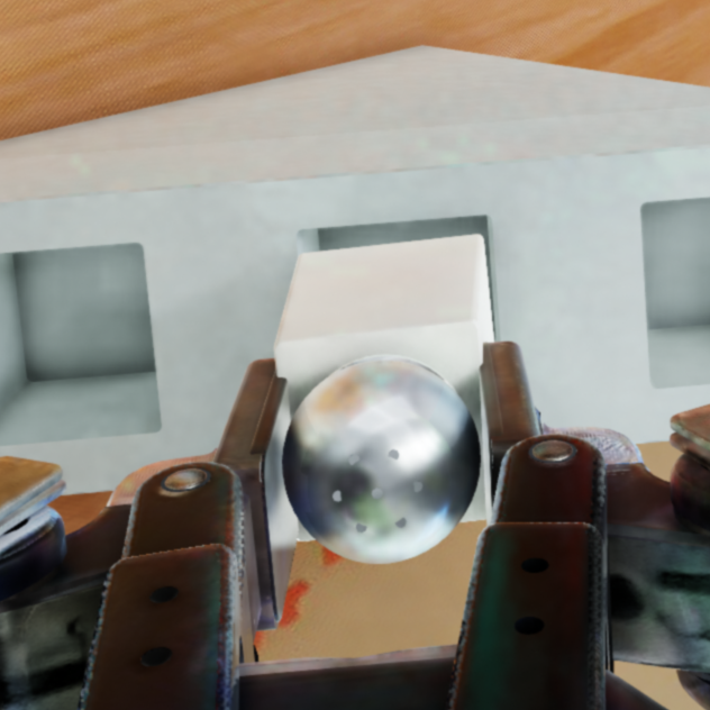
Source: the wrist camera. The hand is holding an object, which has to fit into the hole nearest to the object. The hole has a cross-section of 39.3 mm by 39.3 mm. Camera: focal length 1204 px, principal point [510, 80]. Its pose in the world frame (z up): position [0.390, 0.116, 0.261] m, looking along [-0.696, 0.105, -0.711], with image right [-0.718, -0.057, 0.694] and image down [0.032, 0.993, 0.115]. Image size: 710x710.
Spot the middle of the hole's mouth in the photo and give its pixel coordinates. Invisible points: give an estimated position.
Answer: [401, 317]

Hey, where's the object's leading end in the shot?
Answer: [400, 334]

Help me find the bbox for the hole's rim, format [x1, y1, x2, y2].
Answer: [295, 214, 504, 419]

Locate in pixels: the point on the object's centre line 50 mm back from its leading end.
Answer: [388, 417]

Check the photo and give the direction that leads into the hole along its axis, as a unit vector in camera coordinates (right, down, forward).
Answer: [-0.06, -0.11, 0.99]

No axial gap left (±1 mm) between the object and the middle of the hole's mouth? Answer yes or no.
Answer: no

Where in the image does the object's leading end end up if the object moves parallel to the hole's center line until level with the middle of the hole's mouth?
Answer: [403, 306]

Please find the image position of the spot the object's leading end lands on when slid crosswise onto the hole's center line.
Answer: [398, 346]

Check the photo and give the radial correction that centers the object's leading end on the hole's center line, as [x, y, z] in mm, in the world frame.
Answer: [0.1, 2.3, -0.1]

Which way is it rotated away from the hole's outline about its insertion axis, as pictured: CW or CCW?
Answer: CCW

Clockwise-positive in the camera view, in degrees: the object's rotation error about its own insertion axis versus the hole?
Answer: -2°

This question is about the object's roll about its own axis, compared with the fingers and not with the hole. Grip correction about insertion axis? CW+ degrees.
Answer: +2°

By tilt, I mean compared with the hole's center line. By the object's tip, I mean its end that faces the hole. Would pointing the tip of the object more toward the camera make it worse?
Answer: No

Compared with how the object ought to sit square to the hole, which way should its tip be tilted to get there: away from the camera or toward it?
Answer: Toward it

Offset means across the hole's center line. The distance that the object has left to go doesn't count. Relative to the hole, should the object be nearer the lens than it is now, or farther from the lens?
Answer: Farther

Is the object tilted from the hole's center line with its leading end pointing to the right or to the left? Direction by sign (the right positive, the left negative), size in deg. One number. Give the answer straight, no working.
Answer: 1

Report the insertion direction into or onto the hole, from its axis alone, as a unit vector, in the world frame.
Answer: [-0.65, 0.00, -0.76]
